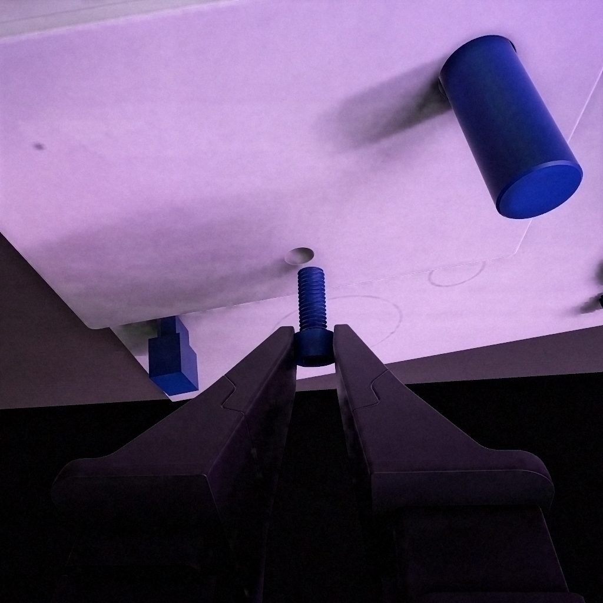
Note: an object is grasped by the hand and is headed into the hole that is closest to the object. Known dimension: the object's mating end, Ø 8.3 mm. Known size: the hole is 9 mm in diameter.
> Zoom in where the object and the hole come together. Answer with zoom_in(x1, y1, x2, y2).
zoom_in(220, 210, 390, 380)
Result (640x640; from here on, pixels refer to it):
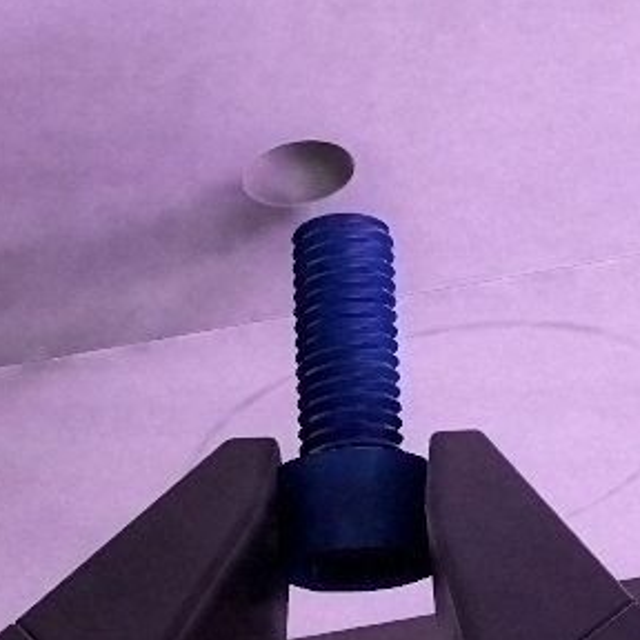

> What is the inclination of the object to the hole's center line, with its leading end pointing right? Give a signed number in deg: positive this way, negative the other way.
7

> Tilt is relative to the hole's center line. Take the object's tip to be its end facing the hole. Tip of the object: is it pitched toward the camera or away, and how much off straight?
Toward, 8°

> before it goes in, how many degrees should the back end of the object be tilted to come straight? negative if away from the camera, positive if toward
+8°
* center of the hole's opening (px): (299, 175)
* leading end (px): (342, 234)
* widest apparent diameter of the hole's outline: 110 px
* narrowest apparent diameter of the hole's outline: 62 px
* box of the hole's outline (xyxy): [245, 143, 353, 206]
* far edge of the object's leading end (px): (346, 254)
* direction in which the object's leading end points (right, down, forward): [-0.04, -0.93, 0.37]
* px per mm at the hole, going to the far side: 6.9
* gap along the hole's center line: 6 mm
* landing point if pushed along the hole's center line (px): (329, 169)
